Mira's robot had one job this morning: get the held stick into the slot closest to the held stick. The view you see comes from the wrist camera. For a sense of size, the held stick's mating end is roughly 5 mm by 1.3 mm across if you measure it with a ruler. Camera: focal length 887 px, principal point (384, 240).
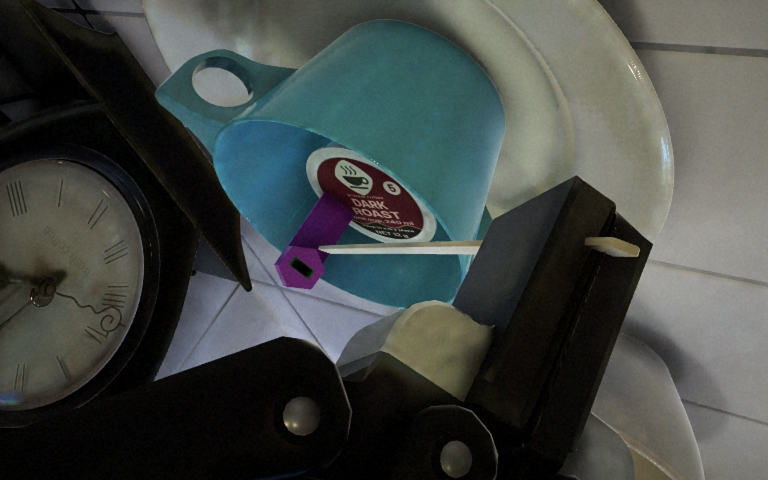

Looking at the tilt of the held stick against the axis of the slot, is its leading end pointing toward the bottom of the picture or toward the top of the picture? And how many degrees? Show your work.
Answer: Leading end at (325, 249)
50 mm back along its center line: (365, 249)
If it were straight, that would be at (350, 248)
The difference has a component of 1.0 px toward the bottom of the picture
At about 3.76 px/mm, that's 1.0 / 3.76 = 0.3 mm
Its rear end leans asin(0.3 / 50) = 0° that way
Final answer: 0°

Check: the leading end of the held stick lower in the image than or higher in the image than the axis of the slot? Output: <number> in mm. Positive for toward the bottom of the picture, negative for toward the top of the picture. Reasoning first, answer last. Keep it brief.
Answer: Leading end at (325, 249), slot at (301, 267)
Gap along the axis ≈ 0.5 mm
Pushed straight in, it lands at (325, 249)
Its miss has a component of 18.0 px toward the top of the picture
Scale that way ≈ 3.13 px/mm
Offset = 18.0 / 3.13 = 5.8 mm
Final answer: -5.8

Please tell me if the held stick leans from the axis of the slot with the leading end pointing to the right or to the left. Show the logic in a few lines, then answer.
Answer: Leading end at (325, 249)
50 mm back along its center line: (365, 249)
If it were straight, that would be at (350, 248)
The difference has a component of 15.4 px to the right
At about 3.71 px/mm, that's 15.4 / 3.71 = 4.2 mm
Its rear end leans asin(4.2 / 50) = 5° that way, so its leading end points to the left
Final answer: Left

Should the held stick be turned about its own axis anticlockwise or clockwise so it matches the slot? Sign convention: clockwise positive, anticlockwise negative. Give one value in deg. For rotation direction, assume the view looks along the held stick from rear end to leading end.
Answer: 19

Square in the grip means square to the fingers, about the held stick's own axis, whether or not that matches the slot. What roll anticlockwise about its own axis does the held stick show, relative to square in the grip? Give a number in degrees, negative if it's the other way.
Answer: 16

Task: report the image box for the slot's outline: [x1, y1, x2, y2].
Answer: [291, 258, 312, 277]

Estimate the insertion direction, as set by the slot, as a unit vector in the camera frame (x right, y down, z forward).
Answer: [-0.20, 0.02, 0.98]

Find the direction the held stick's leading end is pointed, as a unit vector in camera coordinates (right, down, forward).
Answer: [-0.28, 0.01, 0.96]

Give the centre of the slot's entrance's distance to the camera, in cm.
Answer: 28.4 cm

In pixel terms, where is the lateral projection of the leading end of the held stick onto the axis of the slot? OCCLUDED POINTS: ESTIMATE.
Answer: (302, 267)
